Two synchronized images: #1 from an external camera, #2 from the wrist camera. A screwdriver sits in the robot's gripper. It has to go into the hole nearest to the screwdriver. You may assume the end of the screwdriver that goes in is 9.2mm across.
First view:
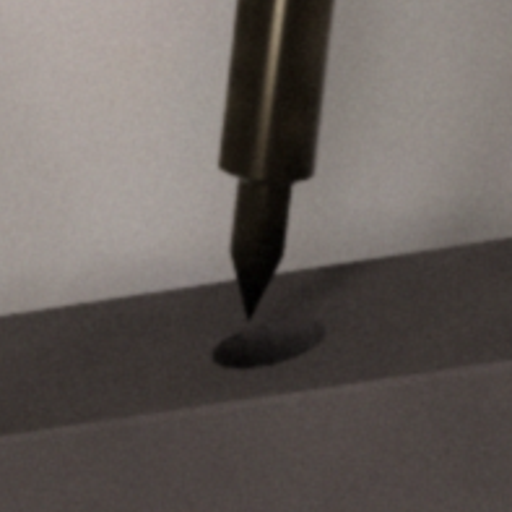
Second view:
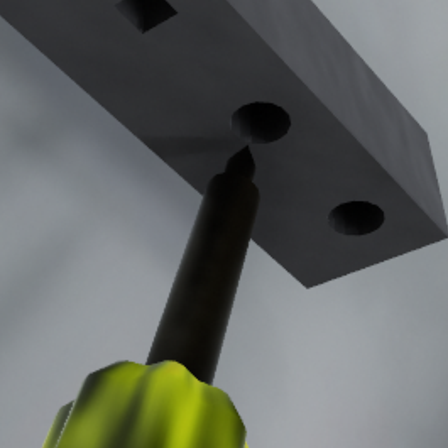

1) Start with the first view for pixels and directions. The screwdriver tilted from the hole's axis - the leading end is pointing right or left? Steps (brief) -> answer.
Leading end at (248, 322)
30 mm back along its center line: (285, 11)
If it were straight, that would be at (189, 13)
The difference has a component of 93.6 px right
At about 10.89 px/mm, that's 93.6 / 10.89 = 8.6 mm
Its back end leans asin(8.6 / 30) = 17° that way, so its leading end points left
Final answer: Left

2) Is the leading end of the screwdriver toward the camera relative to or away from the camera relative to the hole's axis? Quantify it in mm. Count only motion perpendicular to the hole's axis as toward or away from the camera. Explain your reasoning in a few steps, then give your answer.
The first view: leading end at (248, 322), hole at (269, 342)
The second view: leading end at (247, 144), hole at (260, 123)
Let g be the gap along the axis, d the offset away from the first view's camera, and s the offset to the right in the first view
s ≈ -1.6 mm
In the first view it looks 2.3 mm out along the axis: 0.94 g + 0.35 d = 2.3
In the second view it looks -2.3 mm across the axis (right is positive): -0.68 d - 0.74 s = -2.3
Solving: g = 0.5 mm, d = 5.1 mm
Final answer: 5.1 mm away
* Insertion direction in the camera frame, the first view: [0.16, 0.98, 0.11]
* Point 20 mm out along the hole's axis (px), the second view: (264, 213)
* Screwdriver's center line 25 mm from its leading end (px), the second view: (221, 232)
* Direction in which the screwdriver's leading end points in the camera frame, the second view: [0.30, -0.47, 0.83]
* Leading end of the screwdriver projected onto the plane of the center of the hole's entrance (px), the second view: (247, 142)
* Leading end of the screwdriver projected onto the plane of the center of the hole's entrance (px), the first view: (249, 327)
